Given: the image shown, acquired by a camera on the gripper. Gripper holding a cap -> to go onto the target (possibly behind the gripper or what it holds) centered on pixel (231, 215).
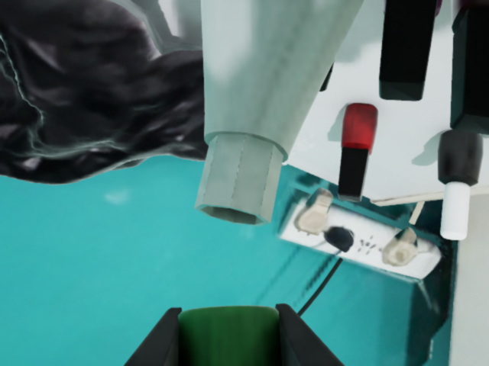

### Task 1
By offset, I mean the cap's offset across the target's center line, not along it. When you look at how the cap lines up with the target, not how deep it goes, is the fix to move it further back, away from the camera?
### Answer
No

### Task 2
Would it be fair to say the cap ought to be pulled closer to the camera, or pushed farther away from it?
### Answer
pulled

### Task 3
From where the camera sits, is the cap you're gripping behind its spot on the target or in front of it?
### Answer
Behind

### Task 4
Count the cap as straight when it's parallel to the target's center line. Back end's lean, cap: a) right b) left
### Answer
a

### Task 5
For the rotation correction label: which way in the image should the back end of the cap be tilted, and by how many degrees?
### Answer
Left, 14°

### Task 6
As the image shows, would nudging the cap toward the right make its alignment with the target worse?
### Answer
Yes

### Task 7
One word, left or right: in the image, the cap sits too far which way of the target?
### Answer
right

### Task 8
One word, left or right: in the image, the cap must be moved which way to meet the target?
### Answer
left

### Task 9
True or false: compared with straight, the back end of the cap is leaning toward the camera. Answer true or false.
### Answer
true

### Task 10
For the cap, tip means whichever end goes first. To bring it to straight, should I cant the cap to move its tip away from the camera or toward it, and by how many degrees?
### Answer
Tip toward the camera, 5°

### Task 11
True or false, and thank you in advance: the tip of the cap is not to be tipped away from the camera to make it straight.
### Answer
True
